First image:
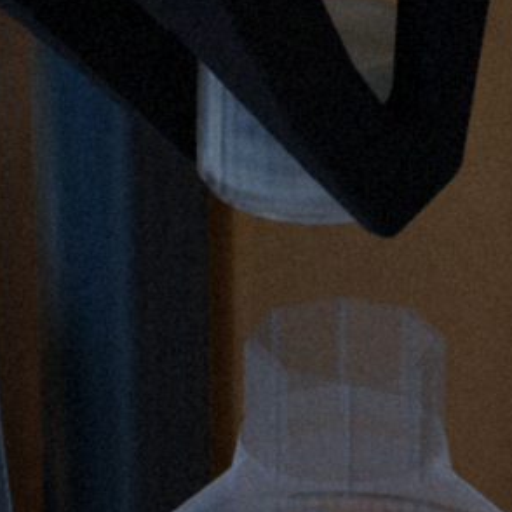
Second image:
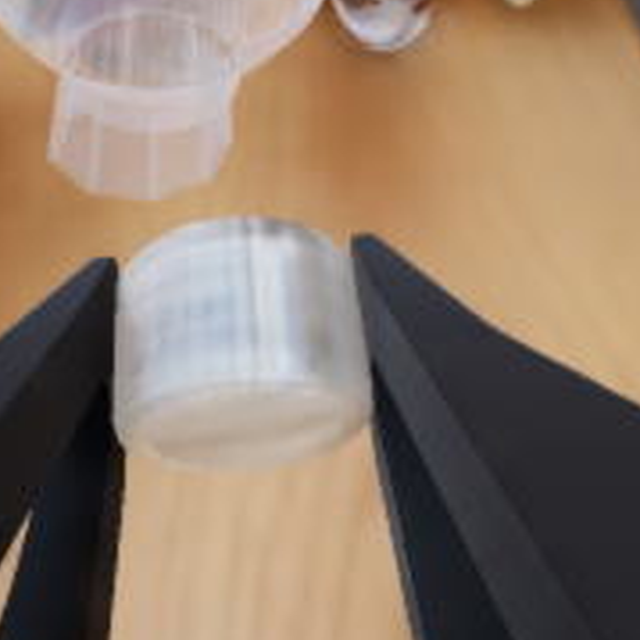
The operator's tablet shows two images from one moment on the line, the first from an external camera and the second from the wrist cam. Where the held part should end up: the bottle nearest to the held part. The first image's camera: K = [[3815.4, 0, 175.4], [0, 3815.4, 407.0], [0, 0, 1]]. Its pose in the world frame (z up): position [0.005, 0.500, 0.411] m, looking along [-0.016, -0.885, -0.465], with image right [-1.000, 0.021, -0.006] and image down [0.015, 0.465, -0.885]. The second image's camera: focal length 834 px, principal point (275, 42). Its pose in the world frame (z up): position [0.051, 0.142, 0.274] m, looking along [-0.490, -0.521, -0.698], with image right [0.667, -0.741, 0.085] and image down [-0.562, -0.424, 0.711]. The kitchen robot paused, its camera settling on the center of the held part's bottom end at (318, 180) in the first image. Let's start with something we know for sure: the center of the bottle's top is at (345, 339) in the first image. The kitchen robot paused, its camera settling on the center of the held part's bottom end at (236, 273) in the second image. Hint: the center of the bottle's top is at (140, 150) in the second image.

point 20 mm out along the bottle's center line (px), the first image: (348, 187)
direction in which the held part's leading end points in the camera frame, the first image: [0.01, 0.88, 0.47]
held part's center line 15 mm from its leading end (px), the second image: (243, 393)
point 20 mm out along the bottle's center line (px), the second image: (135, 290)
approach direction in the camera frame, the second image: [-0.08, -0.71, 0.70]
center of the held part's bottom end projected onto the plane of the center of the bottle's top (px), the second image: (230, 174)
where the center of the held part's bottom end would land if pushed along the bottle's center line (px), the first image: (316, 291)

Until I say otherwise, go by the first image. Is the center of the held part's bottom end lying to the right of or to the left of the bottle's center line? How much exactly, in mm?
left, 4 mm

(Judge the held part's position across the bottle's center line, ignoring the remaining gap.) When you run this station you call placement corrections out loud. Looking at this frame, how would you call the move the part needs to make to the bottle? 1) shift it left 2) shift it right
2

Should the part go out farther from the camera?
No

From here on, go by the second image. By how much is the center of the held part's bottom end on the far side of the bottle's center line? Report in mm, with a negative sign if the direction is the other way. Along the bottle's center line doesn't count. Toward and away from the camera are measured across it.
6

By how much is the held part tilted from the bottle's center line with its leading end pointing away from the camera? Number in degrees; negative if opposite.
0.3
